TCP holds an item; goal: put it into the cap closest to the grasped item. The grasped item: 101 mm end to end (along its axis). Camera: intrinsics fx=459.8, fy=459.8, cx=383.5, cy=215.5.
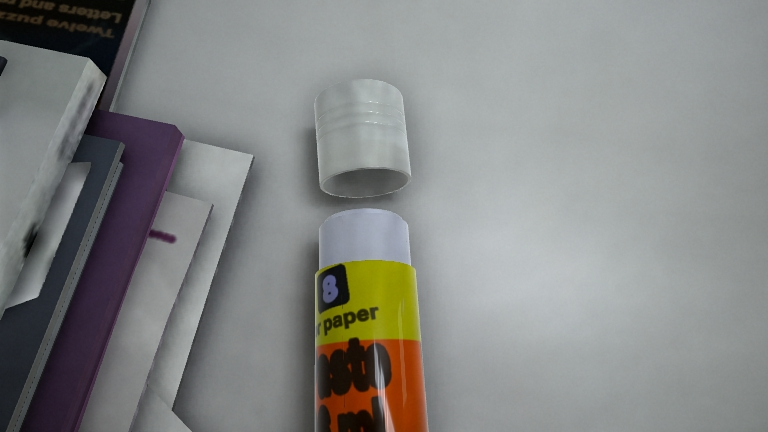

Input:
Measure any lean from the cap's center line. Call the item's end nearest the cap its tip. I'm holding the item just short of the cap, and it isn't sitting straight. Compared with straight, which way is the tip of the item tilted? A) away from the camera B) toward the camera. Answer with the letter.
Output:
A

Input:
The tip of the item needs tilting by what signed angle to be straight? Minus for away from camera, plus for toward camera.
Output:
+7°

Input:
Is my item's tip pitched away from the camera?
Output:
Yes.

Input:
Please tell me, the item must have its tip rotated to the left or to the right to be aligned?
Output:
To the left.

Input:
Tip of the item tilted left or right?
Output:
Right

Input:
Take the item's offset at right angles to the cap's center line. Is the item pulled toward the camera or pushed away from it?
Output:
pulled

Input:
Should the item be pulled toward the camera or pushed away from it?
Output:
pushed

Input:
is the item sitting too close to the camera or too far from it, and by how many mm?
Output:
too close to the camera, 2.0 mm

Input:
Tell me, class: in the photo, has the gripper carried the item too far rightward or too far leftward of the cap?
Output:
It has carried it too far leftward.

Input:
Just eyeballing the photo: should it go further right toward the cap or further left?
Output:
It should go further right.

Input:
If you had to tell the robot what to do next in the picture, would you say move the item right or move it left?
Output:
I'd say move it right.
